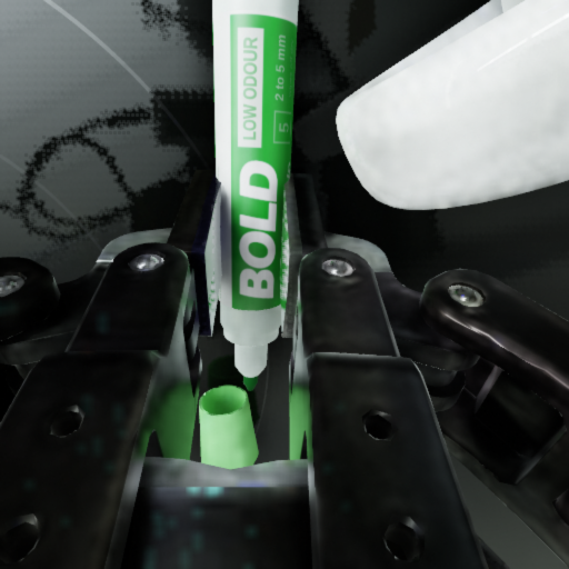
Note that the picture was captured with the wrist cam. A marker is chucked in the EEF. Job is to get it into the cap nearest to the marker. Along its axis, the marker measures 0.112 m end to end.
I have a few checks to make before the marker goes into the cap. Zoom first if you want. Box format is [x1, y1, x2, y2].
[130, 290, 300, 460]
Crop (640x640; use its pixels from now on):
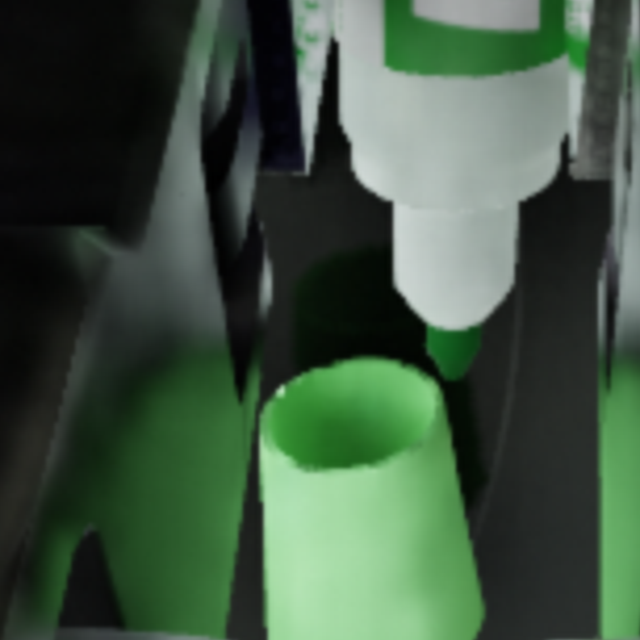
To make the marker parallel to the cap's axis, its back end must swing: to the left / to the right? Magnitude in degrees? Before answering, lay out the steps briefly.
Leading end at [453, 375]
20 mm back along its center line: [456, 150]
If it were straight, that would be at [434, 151]
The difference has a component of 21.5 px to the right
At about 13.47 px/mm, that's 21.5 / 13.47 = 1.6 mm
Its back end leans asin(1.6 / 20) = 5° that way, so its leading end points to the left
Answer: 5 degrees left
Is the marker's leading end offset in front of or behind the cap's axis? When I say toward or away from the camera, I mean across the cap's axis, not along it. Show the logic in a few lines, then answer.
Leading end at [453, 375], cap at [352, 412]
Gap along the axis ≈ 5.4 mm
Pushed straight in, it lands at [457, 430]
Its miss has a component of 32.7 px toward the viewer
Scale that way ≈ 7.75 px/mm
Offset = 32.7 / 7.75 = 4.2 mm
Answer: in front
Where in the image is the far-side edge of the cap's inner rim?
[349, 363]
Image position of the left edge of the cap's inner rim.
[267, 424]
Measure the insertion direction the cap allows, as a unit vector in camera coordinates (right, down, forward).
[0.04, 0.93, 0.36]
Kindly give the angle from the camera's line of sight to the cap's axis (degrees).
53
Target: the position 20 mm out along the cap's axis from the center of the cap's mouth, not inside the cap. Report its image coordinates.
[328, 200]
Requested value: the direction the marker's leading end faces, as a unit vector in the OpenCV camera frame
[-0.04, 0.93, 0.35]
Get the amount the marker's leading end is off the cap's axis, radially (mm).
9.4
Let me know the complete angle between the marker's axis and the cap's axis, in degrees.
5
